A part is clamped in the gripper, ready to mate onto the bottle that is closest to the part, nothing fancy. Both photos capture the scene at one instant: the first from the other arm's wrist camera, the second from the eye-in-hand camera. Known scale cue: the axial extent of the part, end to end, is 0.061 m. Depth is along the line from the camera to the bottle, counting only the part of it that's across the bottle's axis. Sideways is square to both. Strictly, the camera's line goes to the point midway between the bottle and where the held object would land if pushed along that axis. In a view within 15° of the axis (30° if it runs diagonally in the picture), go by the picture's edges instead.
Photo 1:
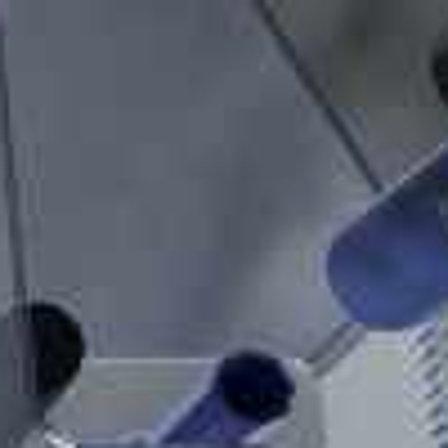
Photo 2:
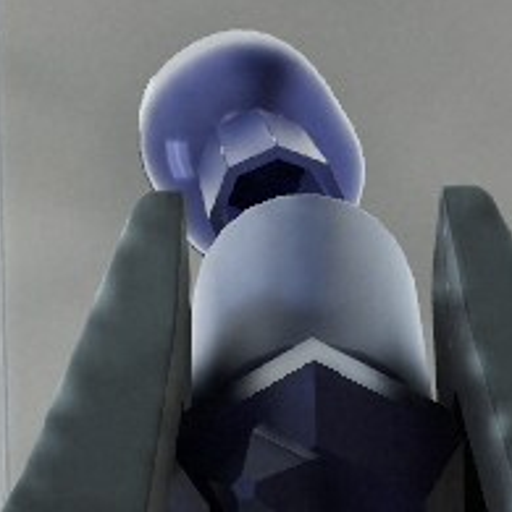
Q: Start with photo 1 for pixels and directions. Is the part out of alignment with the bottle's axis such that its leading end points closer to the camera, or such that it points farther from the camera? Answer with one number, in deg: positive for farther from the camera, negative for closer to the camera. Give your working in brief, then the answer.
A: If it were straight, the part would be seen about 45° from end-on
It's seen about 47° from end-on
Its back end leans 47 - 45 = 2° farther from the camera, so its leading end points closer to the camera
=> -2
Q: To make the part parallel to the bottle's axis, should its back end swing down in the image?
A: no
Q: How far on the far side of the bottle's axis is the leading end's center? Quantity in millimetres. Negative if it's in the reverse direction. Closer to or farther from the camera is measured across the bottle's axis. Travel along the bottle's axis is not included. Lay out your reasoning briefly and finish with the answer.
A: Leading end at [384, 272], bottle at [253, 388]
Gap along the axis ≈ 35.0 mm
Pushed straight on, it lands at [263, 388]
Its miss has a component of 6.4 px farther from the camera
Scale that way ≈ 4.87 px/mm
Offset = 6.4 / 4.87 = 1.3 mm
=> 1.3
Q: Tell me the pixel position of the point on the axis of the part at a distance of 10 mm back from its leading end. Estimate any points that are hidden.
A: [433, 236]
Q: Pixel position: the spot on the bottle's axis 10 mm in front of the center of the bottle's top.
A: [284, 358]
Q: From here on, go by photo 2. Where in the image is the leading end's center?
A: [304, 297]
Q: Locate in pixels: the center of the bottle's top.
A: [279, 215]
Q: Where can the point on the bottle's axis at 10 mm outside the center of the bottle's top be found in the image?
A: [285, 231]
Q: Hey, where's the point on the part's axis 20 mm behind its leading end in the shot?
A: [308, 372]
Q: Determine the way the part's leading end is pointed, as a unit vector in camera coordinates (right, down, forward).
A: [-0.03, -0.17, 0.99]
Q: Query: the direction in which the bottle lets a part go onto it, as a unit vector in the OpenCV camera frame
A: [-0.09, -0.07, 0.99]
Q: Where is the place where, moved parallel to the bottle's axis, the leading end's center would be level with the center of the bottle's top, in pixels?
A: [279, 231]
